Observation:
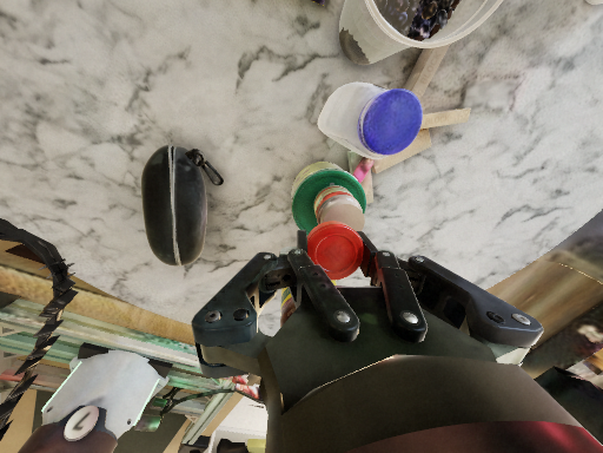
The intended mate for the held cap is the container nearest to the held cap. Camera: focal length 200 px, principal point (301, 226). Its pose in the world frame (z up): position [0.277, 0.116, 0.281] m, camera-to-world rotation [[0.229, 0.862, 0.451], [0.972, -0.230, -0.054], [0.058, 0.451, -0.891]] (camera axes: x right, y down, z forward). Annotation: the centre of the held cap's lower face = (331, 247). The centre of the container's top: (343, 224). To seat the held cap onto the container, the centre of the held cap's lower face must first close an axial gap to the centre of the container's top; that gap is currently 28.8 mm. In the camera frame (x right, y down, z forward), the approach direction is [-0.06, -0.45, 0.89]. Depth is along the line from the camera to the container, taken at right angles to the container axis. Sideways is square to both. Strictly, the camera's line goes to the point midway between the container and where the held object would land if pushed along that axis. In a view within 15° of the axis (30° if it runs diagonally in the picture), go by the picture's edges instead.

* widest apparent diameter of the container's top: 44 px
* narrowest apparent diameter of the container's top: 37 px
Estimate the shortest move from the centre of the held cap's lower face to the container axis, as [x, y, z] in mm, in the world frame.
[-2.3, 17.2, 0.0]
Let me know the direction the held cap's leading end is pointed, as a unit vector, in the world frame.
[0.23, -0.03, -0.97]
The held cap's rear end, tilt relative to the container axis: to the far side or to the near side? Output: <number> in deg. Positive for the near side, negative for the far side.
13
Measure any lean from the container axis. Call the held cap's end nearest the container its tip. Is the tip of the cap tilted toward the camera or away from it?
away
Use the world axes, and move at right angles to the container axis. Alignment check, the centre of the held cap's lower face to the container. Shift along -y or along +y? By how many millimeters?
17 mm +y
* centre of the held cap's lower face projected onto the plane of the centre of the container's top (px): (325, 230)
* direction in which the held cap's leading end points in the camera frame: [-0.03, -0.24, 0.97]
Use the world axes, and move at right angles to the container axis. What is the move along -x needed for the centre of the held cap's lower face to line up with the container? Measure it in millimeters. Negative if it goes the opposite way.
2
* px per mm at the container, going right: 1.1
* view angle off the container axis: 30°
